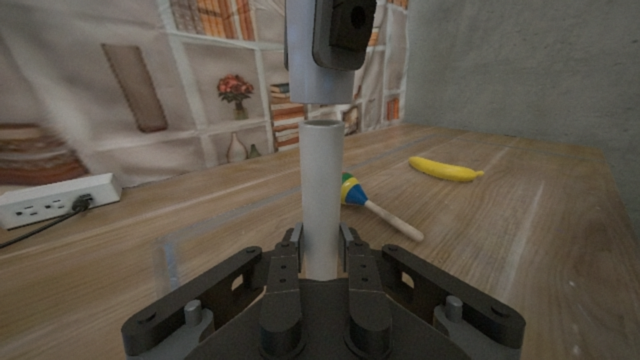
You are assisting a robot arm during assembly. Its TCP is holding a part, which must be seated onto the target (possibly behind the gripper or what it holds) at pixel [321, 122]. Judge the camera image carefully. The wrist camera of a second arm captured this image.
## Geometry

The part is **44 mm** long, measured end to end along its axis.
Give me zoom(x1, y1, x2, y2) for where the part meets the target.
zoom(270, 40, 380, 150)
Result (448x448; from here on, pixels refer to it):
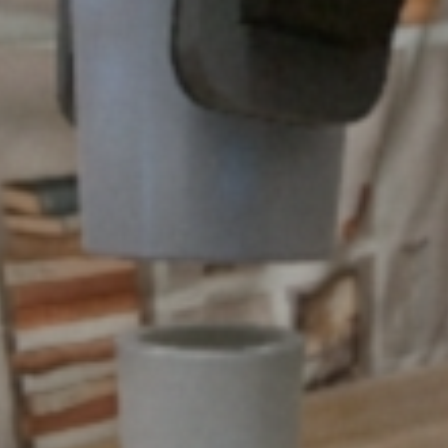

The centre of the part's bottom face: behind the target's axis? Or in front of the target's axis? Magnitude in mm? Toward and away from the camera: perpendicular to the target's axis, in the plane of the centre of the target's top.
Hard to tell from this view: probably between 6.0 mm in front and 9.0 mm behind. A closer look or another angle would help.

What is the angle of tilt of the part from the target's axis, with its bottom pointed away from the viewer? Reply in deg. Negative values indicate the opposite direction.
-0.5

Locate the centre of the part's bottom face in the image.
(208, 254)

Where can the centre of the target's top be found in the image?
(210, 334)

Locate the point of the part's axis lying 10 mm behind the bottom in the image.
(210, 171)

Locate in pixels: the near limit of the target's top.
(210, 353)

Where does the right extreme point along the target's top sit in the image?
(305, 334)

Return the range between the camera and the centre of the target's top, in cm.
11.4 cm

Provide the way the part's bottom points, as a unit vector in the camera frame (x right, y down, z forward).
[-0.02, 0.90, 0.43]

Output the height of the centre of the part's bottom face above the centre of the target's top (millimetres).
10.6

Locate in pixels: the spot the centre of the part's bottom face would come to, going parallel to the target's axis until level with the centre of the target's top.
(208, 334)

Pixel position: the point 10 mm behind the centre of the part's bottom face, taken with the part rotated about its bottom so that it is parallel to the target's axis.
(208, 171)
